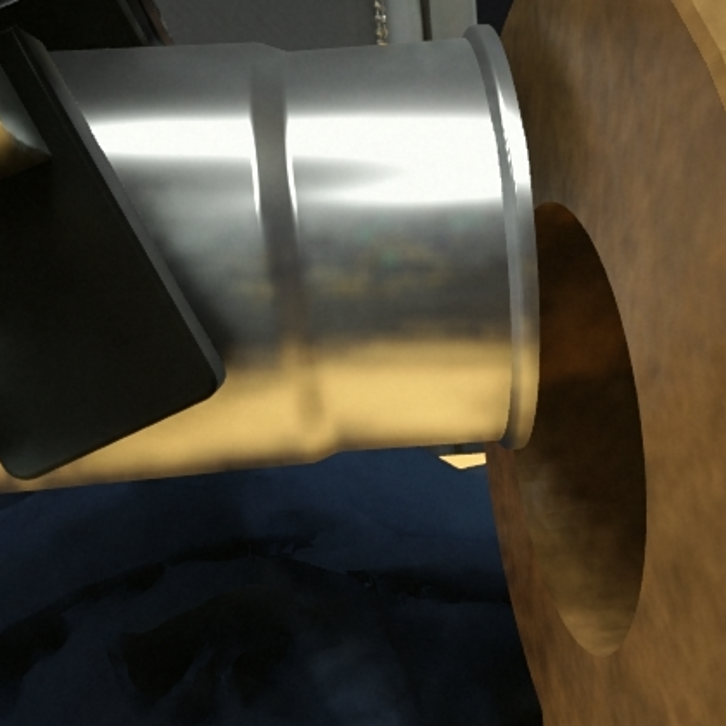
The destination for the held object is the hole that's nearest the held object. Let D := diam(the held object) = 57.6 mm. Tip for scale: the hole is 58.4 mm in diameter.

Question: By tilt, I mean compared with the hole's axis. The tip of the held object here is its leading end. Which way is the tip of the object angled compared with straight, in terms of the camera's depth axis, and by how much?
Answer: Toward the camera, 4°

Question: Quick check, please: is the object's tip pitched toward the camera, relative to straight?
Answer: Yes

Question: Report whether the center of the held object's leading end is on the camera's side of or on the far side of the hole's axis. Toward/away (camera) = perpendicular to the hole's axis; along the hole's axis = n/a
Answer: Far side

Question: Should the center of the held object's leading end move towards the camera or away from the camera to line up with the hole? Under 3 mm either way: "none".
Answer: Towards

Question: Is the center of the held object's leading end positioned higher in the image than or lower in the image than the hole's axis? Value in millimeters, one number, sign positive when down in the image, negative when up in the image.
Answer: -25
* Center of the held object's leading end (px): (497,248)
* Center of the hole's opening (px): (558,429)
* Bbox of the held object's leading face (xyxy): [467, 25, 539, 448]
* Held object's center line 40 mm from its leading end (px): (204,271)
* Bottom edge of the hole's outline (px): (577,642)
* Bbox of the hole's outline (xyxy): [506, 202, 646, 655]
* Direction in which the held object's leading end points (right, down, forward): [0.98, -0.11, 0.17]
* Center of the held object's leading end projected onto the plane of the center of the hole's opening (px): (519,247)
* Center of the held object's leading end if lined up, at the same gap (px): (535,432)
